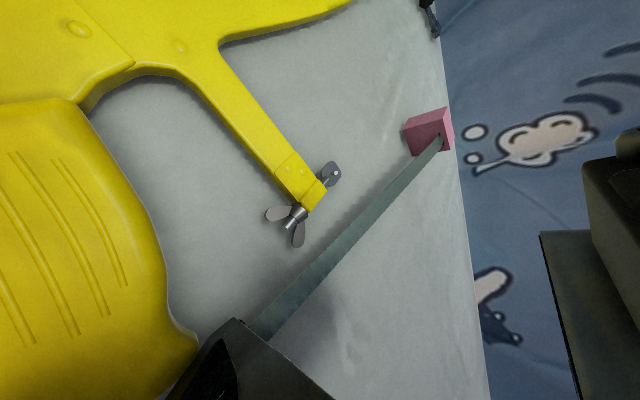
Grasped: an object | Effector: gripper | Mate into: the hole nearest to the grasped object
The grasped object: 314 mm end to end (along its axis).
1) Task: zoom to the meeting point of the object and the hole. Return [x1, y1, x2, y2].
[390, 90, 490, 190]
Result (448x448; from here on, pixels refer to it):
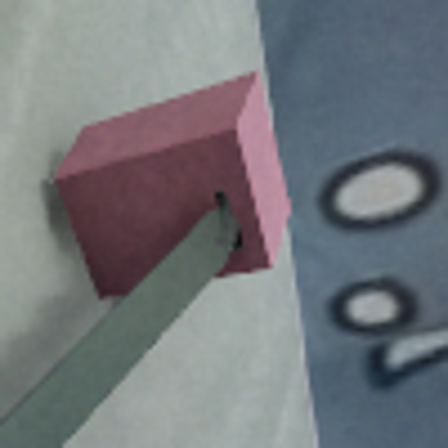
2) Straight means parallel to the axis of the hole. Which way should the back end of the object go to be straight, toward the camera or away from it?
Away from the camera, by 7°.
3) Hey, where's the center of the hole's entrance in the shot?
[230, 220]
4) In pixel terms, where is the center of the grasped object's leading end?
[227, 228]
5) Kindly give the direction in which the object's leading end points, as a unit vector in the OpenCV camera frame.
[0.68, -0.55, 0.49]
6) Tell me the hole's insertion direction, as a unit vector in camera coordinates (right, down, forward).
[0.51, -0.70, 0.50]
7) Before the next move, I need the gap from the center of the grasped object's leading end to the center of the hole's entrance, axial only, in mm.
2.7
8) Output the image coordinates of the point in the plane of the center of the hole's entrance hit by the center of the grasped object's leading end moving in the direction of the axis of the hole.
[230, 220]
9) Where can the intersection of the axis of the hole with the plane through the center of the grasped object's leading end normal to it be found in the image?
[227, 228]
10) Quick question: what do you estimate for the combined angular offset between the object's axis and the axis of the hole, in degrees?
13
